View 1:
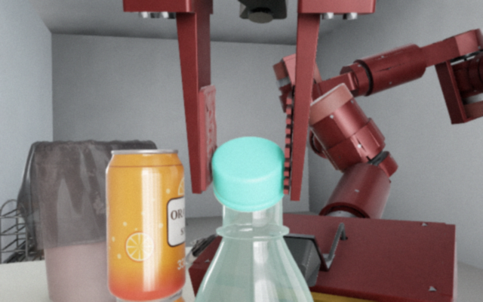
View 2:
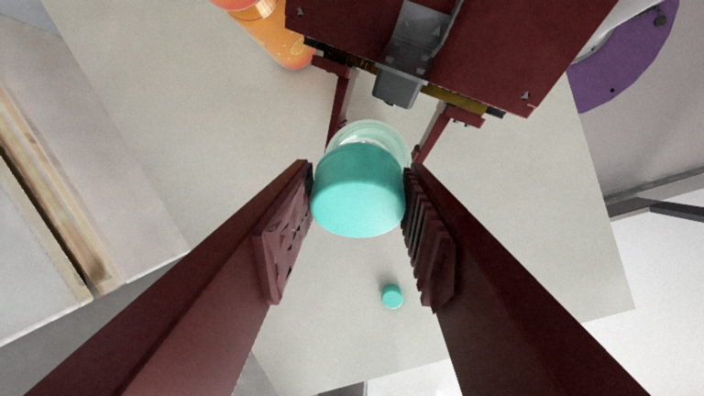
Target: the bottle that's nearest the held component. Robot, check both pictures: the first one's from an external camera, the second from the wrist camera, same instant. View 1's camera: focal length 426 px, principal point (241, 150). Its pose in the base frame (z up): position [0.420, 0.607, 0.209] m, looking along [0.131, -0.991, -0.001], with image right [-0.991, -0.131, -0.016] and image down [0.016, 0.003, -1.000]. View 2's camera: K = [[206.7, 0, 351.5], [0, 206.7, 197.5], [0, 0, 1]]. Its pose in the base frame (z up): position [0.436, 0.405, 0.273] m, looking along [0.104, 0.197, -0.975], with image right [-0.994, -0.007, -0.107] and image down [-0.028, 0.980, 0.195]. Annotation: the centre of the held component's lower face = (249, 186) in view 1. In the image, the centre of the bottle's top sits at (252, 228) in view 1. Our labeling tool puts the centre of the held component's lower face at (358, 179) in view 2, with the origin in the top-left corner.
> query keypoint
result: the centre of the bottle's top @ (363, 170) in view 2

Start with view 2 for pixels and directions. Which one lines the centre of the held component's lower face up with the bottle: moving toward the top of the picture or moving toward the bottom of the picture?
up

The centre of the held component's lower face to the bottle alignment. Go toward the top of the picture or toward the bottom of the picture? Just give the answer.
up

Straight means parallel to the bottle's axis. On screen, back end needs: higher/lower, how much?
Higher, 37°

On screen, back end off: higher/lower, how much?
Lower, 37°

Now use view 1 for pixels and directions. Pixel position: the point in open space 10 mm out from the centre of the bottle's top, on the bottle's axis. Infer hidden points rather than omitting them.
(252, 206)

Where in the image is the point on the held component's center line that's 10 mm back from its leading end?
(248, 169)

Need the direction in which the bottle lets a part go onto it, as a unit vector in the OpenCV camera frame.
[0.02, 1.00, 0.00]

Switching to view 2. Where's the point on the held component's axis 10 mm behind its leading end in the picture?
(357, 198)

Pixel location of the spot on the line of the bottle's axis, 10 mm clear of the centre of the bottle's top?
(361, 171)

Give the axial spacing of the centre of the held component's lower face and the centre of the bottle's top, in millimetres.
19.6

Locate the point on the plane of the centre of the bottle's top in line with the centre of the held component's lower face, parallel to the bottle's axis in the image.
(361, 174)

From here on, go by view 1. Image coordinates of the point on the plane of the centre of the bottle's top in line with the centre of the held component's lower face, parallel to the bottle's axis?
(250, 229)
